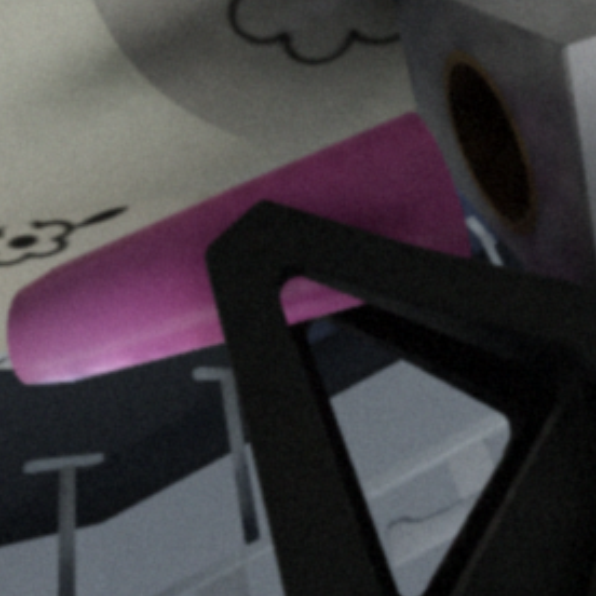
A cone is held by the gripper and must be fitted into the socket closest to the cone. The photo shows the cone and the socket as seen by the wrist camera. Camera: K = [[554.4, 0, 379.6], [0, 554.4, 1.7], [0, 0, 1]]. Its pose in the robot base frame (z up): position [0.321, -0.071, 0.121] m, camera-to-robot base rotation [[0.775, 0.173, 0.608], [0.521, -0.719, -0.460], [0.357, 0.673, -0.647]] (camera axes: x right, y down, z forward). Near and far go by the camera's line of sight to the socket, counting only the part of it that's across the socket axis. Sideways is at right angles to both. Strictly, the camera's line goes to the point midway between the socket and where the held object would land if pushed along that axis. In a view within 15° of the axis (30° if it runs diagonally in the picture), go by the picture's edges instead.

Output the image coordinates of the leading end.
(434, 189)
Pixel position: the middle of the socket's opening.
(484, 140)
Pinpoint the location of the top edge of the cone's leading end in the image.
(407, 112)
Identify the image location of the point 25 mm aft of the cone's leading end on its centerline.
(328, 227)
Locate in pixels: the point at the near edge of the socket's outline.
(512, 127)
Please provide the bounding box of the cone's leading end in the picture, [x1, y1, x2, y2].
[405, 110, 471, 275]
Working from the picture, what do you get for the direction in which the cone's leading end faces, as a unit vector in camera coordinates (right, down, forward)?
[0.94, -0.25, 0.23]
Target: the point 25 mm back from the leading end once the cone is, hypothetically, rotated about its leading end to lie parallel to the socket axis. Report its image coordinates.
(329, 230)
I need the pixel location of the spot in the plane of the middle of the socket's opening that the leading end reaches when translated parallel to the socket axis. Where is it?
(495, 166)
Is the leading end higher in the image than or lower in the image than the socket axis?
Lower
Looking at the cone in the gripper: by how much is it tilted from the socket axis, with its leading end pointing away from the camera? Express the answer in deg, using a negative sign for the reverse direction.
0
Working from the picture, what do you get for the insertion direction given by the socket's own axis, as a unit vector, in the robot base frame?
[0.82, 0.57, 0.00]
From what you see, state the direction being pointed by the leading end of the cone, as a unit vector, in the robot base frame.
[0.82, 0.57, 0.02]
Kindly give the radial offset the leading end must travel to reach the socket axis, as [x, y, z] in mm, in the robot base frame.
[-1.3, 1.9, -6.0]
